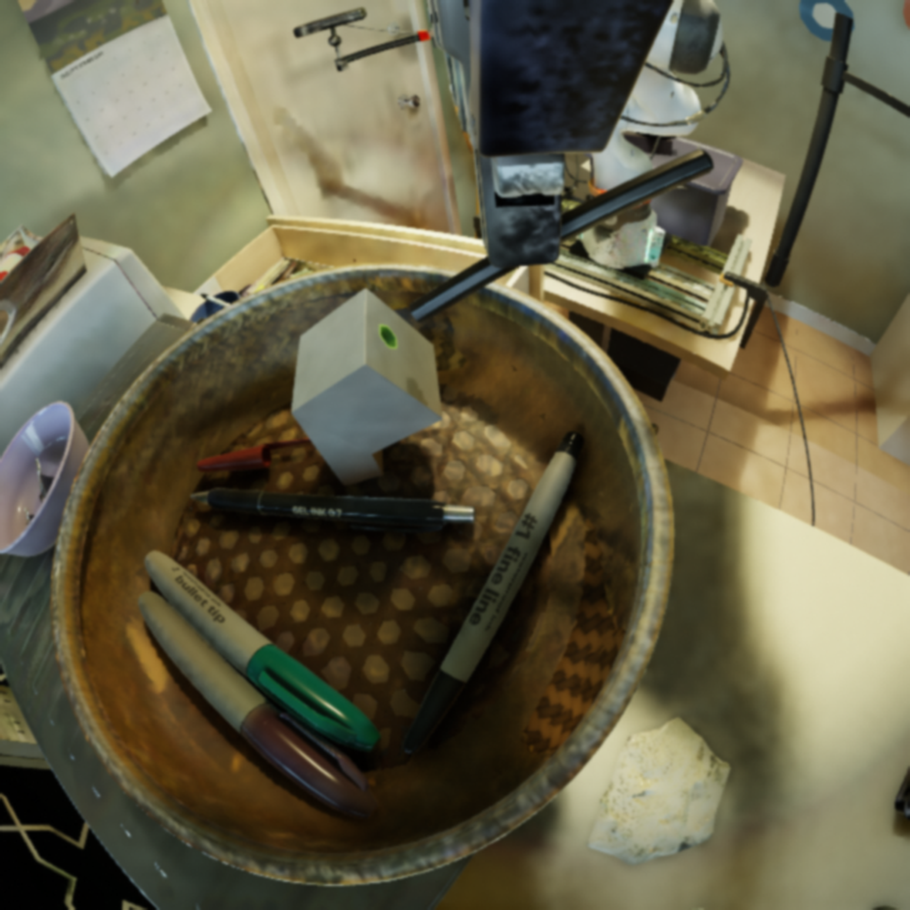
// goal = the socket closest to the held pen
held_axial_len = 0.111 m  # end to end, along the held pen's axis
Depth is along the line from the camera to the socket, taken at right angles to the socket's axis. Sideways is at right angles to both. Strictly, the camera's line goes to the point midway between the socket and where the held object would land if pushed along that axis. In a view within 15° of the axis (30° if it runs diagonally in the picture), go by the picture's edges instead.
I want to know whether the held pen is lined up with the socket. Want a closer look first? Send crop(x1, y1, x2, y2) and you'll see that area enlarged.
crop(320, 260, 470, 410)
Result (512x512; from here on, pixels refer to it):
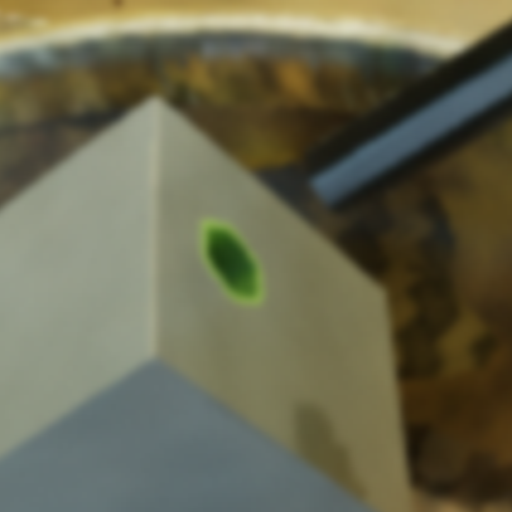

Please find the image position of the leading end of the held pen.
(328, 184)

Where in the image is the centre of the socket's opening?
(232, 262)

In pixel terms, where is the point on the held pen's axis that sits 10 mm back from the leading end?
(408, 133)

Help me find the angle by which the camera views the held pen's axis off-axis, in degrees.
69

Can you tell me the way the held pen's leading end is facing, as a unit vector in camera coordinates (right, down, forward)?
[-0.82, 0.38, 0.43]

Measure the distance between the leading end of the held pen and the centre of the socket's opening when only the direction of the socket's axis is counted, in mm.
13.7

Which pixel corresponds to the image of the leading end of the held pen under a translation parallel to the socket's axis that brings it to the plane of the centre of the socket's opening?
(225, 248)

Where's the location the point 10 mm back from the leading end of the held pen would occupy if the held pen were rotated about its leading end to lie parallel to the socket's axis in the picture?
(409, 135)

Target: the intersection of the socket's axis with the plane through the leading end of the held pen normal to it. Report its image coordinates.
(336, 197)

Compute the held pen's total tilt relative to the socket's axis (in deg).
2
